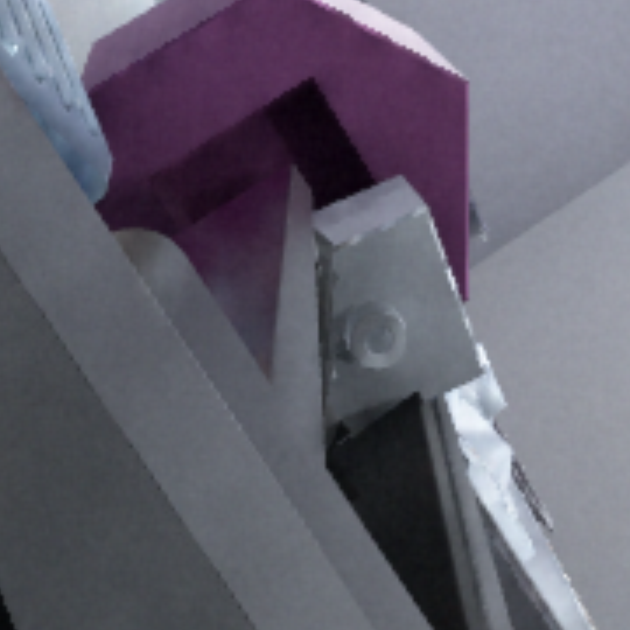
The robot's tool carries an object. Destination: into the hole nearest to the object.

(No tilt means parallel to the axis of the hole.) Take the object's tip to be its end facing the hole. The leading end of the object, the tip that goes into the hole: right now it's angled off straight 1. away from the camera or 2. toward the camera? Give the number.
1
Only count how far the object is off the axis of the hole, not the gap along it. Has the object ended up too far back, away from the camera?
Yes
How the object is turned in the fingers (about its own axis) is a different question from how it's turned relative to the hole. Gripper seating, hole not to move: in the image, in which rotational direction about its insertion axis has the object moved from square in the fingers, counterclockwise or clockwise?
Clockwise
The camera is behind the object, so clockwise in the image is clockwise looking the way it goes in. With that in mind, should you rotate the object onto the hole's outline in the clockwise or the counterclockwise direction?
Rotate it in the counterclockwise direction.
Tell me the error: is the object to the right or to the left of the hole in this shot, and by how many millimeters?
To the right, 4.7 millimeters
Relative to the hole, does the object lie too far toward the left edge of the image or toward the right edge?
It lies too far toward the right edge.
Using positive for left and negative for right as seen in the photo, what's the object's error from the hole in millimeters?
-4.7 mm
